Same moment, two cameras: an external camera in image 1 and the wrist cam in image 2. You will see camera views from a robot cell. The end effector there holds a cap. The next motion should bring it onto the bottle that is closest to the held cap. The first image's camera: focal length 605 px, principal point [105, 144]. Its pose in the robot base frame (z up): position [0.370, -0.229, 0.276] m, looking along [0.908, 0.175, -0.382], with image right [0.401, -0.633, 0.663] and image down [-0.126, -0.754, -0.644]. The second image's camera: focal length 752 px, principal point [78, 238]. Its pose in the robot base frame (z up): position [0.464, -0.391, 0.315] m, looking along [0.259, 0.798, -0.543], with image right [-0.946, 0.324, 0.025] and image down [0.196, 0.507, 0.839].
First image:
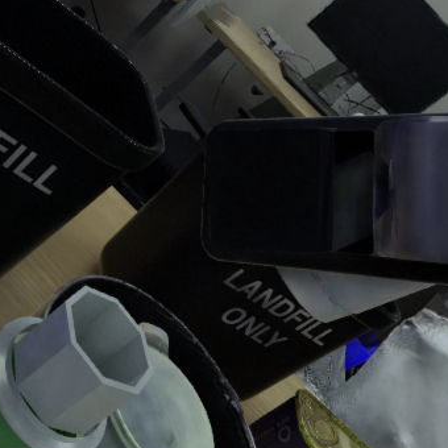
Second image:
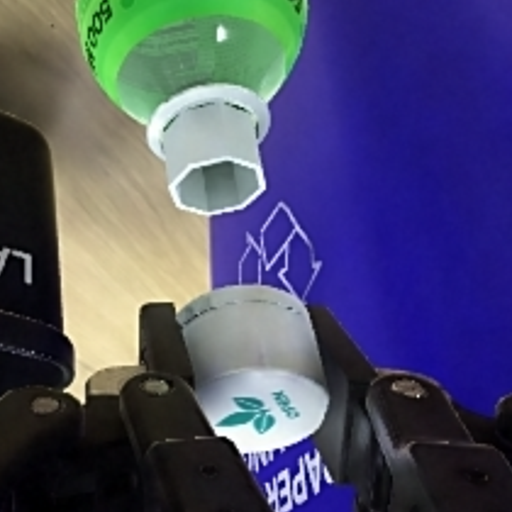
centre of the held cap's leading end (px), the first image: [289, 240]
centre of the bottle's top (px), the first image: [110, 337]
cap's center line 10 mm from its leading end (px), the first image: [343, 217]
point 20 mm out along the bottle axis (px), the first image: [179, 282]
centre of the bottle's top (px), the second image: [217, 187]
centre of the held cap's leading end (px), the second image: [238, 330]
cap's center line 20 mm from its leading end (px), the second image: [252, 411]
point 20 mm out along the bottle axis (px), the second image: [228, 256]
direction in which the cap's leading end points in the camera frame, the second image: [0.01, -0.70, 0.72]
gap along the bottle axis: 42 mm
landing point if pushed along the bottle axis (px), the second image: [213, 173]
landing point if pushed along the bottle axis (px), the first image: [128, 360]
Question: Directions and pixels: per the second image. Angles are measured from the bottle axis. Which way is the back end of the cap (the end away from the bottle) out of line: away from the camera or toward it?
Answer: Toward it
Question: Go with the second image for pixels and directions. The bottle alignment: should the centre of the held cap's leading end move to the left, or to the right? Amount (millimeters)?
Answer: 0 mm
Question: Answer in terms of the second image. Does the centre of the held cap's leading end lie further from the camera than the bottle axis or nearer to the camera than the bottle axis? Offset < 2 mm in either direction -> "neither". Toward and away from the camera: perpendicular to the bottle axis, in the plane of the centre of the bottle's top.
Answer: nearer
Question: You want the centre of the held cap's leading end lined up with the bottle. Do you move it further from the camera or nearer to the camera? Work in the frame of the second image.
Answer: further
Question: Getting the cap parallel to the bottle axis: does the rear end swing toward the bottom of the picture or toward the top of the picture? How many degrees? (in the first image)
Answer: up, 13.1°
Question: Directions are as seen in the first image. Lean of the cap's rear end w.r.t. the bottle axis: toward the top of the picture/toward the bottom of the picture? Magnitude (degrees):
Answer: down, 13.1°
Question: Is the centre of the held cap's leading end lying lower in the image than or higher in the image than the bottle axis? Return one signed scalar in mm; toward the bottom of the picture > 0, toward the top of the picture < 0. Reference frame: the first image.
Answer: 6
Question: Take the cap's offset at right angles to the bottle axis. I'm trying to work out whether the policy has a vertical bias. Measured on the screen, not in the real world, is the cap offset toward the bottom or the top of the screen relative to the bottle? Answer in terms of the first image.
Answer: Bottom
